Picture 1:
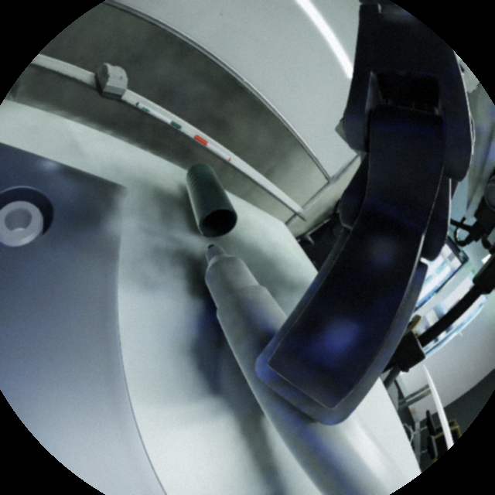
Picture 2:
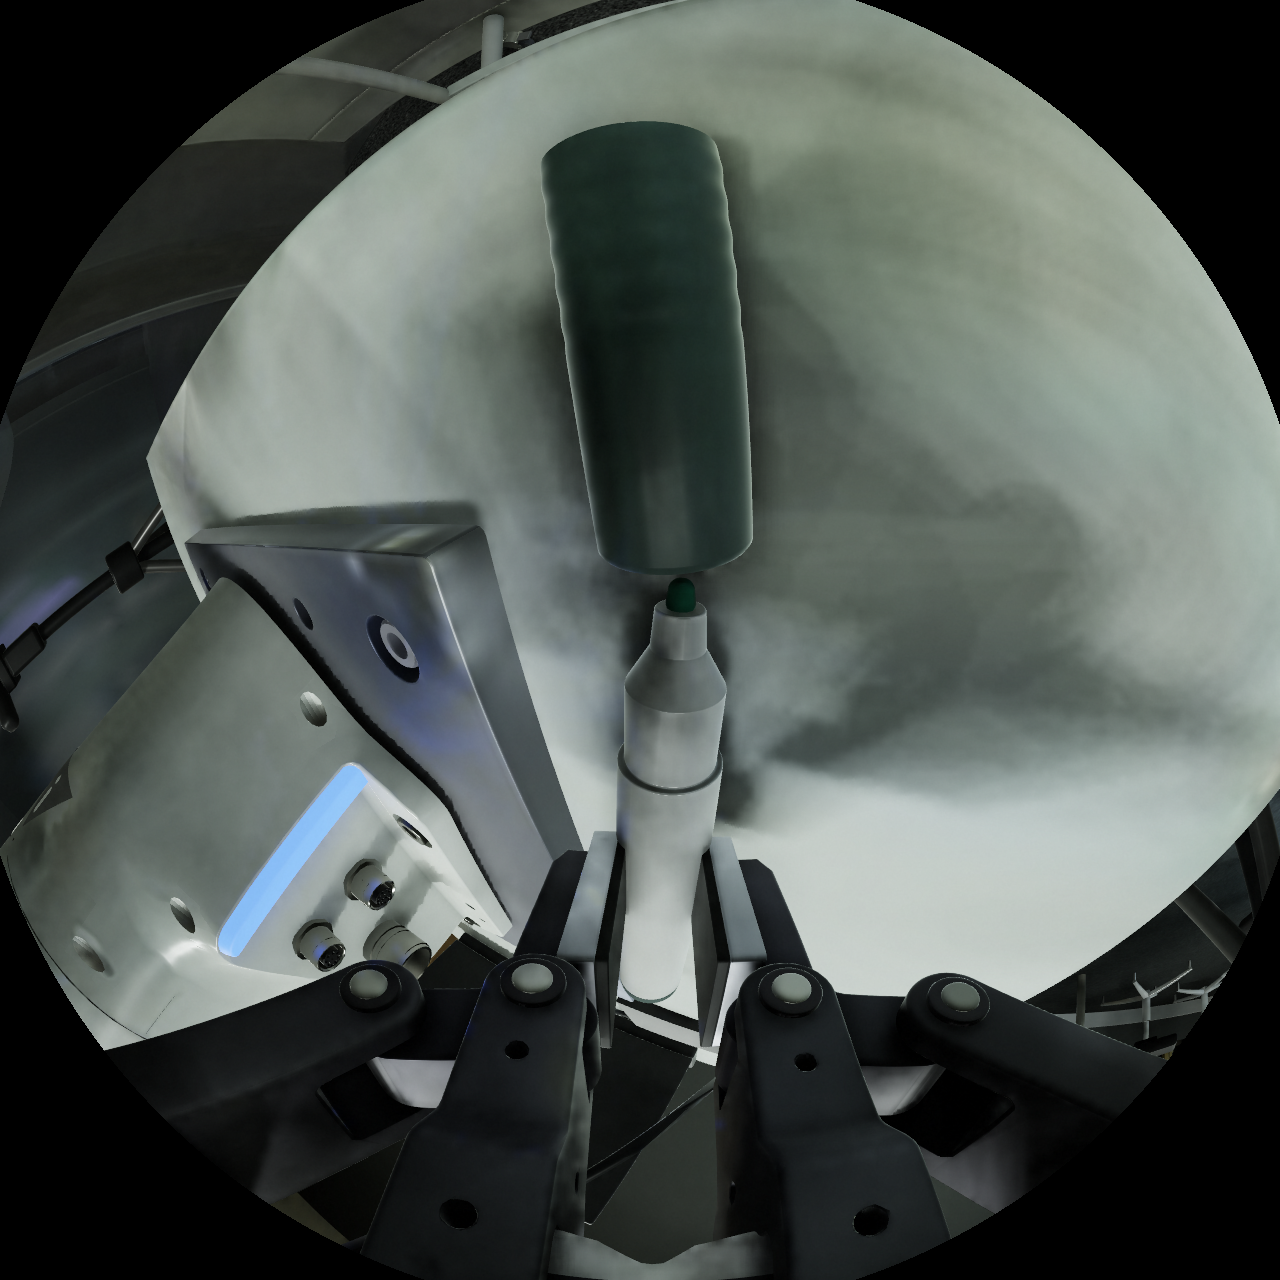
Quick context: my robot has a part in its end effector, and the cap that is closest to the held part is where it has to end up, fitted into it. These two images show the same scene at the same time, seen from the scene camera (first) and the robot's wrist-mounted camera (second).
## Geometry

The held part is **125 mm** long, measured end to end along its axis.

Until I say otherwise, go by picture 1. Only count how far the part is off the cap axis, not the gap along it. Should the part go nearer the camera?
Yes
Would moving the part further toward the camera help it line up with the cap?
Yes
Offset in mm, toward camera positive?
-2.3 mm
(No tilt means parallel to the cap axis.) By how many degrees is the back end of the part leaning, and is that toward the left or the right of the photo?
6°, toward the right.
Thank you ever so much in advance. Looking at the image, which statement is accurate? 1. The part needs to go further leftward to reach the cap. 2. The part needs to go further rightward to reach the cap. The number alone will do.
2
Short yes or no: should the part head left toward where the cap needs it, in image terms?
No
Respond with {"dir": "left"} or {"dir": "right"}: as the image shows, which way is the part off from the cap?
{"dir": "left"}
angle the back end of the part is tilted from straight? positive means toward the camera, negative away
+10°
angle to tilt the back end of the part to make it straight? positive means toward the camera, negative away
-10°
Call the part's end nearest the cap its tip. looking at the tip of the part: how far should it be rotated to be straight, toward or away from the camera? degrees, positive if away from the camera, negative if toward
-10°
